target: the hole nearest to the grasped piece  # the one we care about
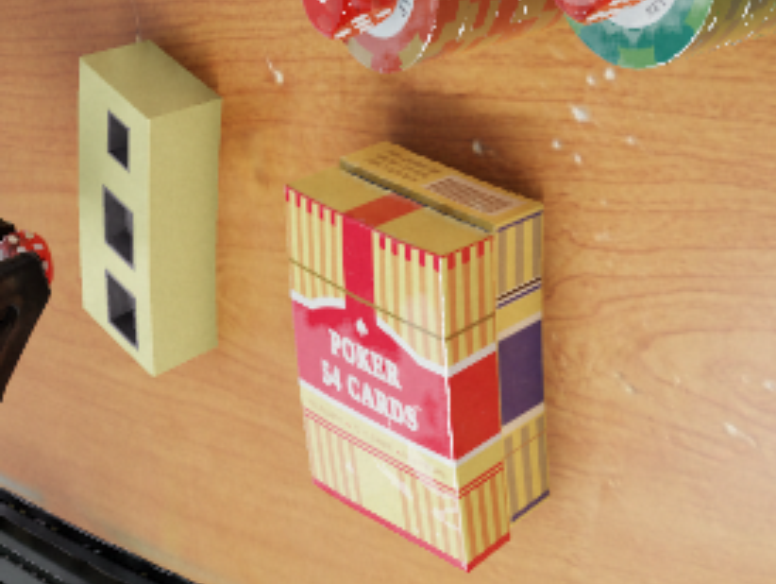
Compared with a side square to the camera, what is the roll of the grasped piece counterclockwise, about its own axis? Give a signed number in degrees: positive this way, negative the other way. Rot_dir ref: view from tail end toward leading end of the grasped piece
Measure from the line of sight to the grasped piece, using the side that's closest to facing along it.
-34

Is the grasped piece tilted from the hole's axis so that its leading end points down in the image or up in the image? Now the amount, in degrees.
Down, 6 degrees

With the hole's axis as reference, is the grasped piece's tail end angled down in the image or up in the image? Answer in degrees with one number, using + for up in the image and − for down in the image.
6

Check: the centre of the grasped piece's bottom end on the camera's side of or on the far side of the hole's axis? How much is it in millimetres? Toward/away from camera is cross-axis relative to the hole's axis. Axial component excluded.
Hard to tell from this view: somewhere between 5.0 mm to the camera's side and 5.0 mm to the far side. A closer look or another angle would help.

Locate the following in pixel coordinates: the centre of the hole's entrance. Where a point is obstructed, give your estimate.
[118, 228]

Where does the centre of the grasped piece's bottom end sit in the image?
[43, 261]

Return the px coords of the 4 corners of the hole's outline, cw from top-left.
[104, 189], [131, 214], [132, 266], [105, 240]

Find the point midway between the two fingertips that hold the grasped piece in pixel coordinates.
[29, 255]

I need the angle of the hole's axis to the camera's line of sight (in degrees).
63 degrees

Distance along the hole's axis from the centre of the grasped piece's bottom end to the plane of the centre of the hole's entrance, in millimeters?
32.8 mm

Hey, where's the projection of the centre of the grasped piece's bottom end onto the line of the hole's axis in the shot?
[43, 256]

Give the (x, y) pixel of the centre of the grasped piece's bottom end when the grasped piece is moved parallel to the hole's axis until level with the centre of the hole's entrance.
[118, 232]
